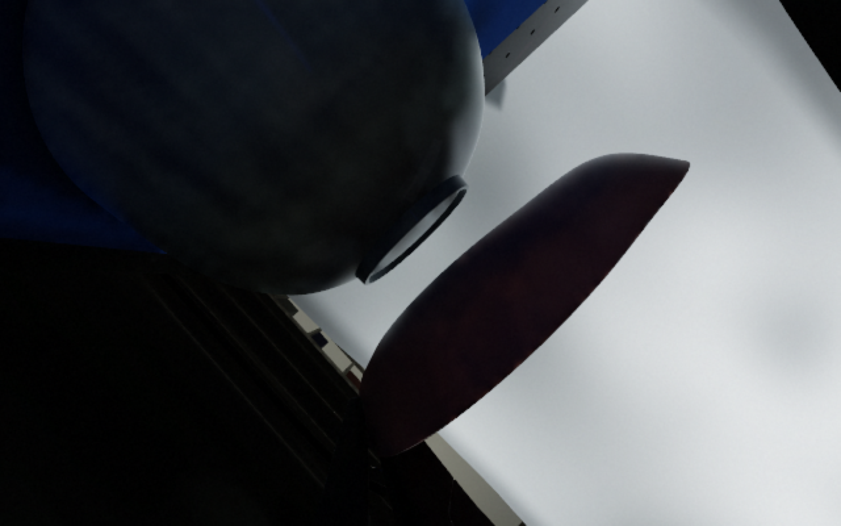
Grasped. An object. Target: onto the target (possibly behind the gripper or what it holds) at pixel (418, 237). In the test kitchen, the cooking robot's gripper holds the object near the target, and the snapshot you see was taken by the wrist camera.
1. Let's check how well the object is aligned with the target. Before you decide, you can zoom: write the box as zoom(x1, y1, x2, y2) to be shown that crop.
zoom(330, 110, 660, 440)
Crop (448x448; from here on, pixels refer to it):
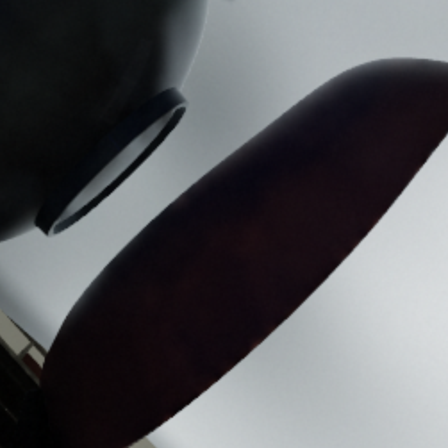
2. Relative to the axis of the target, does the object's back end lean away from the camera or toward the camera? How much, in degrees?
Toward, 9 degrees
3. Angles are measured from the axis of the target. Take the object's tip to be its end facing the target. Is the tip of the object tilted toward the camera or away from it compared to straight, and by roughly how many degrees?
Away from the camera, 9°
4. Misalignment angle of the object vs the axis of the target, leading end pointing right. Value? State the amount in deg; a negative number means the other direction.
0
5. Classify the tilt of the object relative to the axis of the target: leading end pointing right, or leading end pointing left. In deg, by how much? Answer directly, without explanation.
0 degrees
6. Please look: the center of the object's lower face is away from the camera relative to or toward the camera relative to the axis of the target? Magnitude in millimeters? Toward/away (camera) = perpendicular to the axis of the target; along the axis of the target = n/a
Can't tell exactly from this view: somewhere between 5.0 mm toward and 14.0 mm away. I'd look again from closer, or from another side.
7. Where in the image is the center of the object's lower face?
[181, 221]
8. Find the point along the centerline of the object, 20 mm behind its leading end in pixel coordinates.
[228, 270]
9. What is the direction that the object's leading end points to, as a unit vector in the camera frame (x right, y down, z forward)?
[-0.66, -0.72, 0.21]
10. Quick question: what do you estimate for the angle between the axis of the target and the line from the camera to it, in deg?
83 degrees
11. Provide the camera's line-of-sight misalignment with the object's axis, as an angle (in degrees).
85 degrees
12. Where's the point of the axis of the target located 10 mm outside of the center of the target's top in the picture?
[143, 197]
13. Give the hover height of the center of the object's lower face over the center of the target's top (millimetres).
23.4 mm
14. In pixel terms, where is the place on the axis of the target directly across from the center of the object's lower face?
[174, 229]
